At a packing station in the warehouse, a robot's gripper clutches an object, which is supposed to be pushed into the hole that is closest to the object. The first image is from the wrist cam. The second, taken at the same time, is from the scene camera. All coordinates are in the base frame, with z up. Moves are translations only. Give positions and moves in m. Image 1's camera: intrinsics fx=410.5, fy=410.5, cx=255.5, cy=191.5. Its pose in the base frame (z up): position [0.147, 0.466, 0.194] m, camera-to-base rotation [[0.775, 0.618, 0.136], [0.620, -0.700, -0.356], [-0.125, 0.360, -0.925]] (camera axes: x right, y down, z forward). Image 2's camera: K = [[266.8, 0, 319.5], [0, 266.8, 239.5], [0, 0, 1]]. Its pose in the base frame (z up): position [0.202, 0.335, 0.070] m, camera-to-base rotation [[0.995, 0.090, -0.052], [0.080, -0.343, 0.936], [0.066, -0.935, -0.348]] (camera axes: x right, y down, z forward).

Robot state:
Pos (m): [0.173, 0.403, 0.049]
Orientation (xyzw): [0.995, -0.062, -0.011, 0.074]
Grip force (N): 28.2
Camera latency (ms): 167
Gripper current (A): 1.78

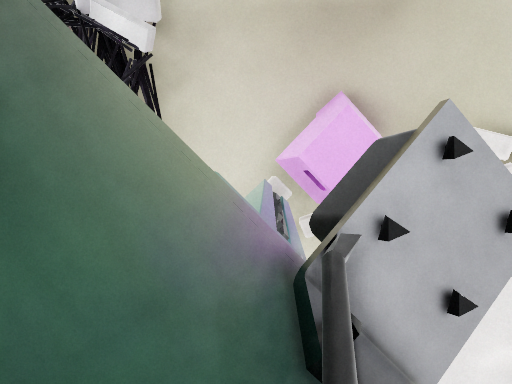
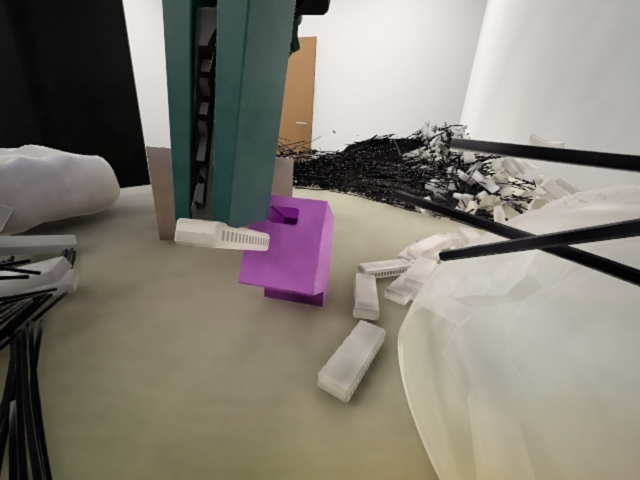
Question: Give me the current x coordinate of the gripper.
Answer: 0.173 m
